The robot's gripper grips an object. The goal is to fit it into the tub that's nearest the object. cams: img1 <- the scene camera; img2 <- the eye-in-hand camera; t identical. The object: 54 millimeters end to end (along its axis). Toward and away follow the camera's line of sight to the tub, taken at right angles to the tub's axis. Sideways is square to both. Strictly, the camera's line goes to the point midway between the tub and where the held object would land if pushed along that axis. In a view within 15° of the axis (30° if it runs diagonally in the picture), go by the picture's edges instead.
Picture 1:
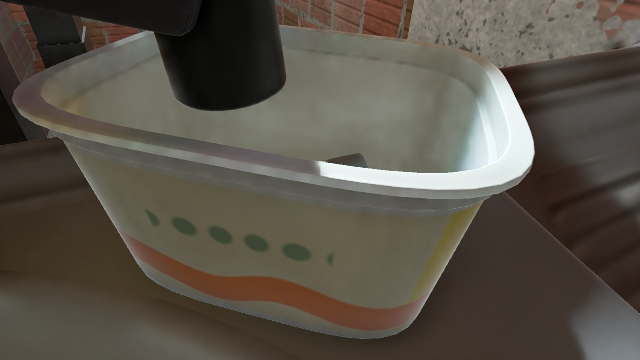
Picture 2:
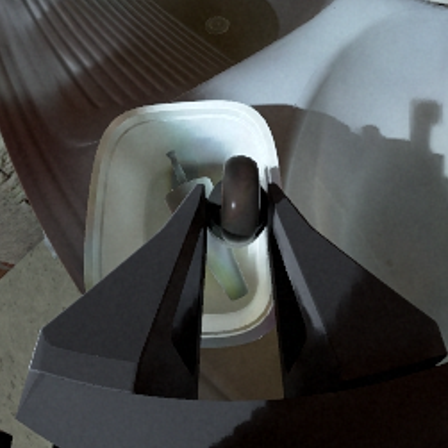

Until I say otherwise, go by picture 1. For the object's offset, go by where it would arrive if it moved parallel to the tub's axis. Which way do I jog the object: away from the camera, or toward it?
away
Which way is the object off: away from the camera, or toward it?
toward
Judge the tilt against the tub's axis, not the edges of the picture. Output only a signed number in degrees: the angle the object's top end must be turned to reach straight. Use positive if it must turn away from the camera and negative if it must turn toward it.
2
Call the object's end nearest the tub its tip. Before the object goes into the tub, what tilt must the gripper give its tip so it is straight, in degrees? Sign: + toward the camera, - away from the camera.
+2°
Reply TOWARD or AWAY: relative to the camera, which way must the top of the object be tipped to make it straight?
AWAY
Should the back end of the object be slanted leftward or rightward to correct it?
It should be slanted rightward.
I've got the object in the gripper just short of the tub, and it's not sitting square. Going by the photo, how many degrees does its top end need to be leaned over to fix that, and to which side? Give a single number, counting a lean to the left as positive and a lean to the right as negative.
-5°
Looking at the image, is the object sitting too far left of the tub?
Yes
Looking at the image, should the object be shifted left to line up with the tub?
No
